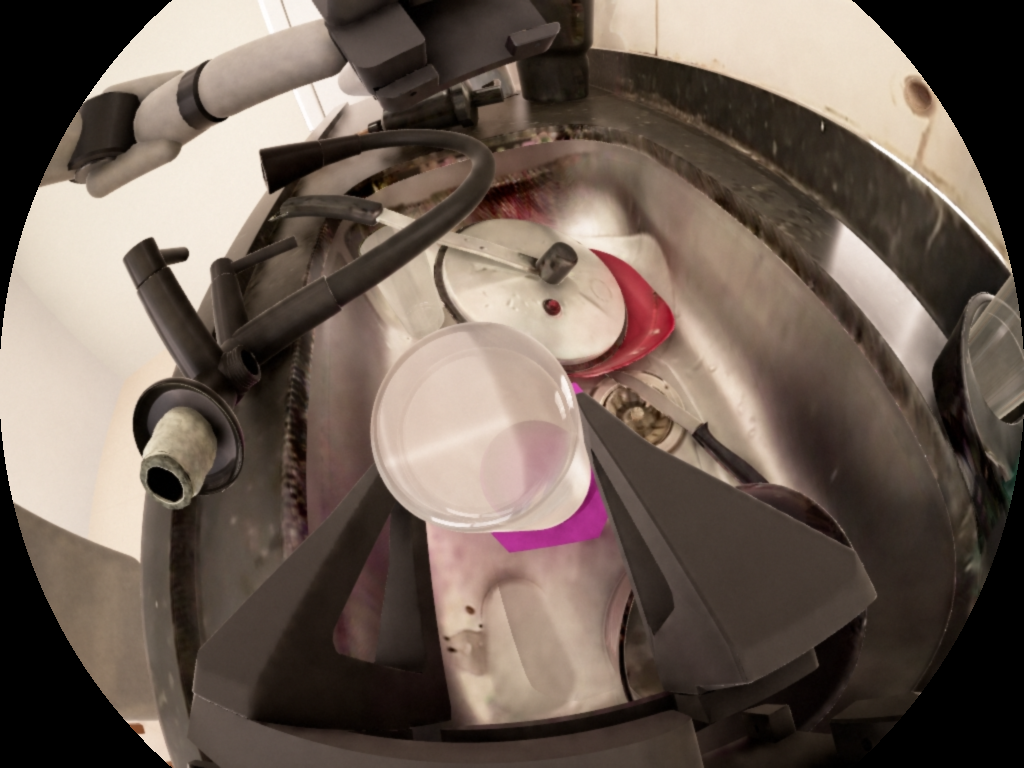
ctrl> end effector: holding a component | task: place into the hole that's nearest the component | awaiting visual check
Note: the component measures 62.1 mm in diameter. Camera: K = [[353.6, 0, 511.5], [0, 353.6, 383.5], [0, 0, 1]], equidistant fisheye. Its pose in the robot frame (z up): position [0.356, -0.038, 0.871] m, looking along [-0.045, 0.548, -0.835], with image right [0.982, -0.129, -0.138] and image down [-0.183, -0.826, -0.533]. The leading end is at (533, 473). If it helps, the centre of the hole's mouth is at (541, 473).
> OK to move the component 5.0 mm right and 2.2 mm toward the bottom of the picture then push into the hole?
No. Tilt the component's back end 5° right and 17° toward the bottom of the picture, pivoting on its leading end. Then make that move, and guide it straight in.
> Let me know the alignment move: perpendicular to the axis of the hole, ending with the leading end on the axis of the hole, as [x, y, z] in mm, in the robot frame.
[4.5, -2.6, -1.6]
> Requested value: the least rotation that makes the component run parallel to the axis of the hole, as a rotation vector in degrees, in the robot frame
[18, 2, 1]
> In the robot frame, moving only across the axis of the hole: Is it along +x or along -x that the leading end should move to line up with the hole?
+x
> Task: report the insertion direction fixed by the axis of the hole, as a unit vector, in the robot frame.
[0.00, 0.53, -0.85]
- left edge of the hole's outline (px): (483, 472)
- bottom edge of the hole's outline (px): (540, 527)
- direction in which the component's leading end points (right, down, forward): [0.14, 0.31, 0.94]
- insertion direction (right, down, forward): [0.05, 0.01, 1.00]
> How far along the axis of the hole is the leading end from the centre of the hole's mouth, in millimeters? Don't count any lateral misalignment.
Unclear from nearly end-on: probably 0 to 17 mm. A side view would settle it.
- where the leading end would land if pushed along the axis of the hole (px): (533, 469)
